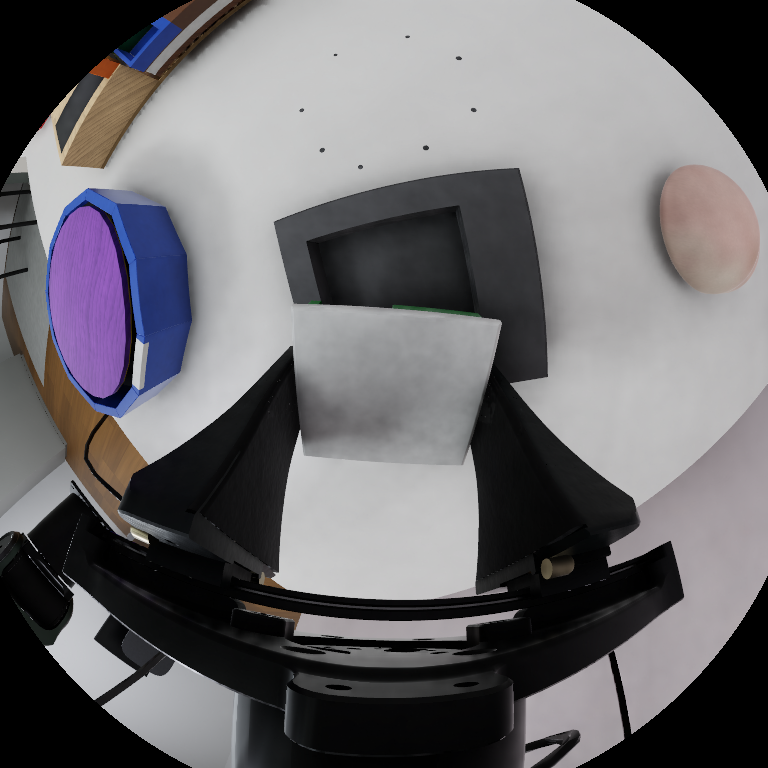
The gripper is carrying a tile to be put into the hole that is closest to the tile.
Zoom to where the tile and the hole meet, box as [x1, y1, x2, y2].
[210, 110, 680, 580]
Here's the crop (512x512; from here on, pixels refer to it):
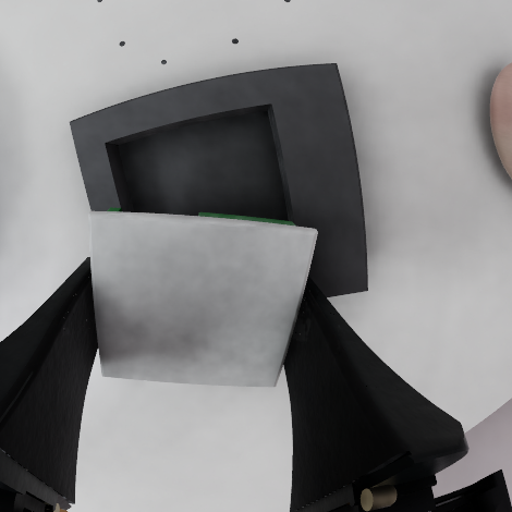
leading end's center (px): (196, 279)
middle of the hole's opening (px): (200, 186)
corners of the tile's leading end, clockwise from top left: (109, 207), (292, 221), (267, 339), (114, 329)
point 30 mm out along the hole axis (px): (188, 191)
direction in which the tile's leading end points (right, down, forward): [0.02, -0.49, 0.87]
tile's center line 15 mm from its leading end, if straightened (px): (190, 296)
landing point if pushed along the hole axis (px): (199, 271)
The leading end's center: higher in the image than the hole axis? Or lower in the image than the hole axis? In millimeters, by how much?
30.5 mm lower
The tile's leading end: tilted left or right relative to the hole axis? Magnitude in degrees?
6.5° left
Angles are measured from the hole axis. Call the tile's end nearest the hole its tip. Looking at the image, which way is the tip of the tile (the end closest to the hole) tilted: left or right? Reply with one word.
left
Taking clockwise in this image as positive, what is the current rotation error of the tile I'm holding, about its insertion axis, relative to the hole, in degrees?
+17.1°
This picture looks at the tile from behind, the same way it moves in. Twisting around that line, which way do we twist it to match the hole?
Counterclockwise.
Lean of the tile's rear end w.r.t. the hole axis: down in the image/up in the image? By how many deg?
6.6° down
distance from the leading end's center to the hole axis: 30.5 mm
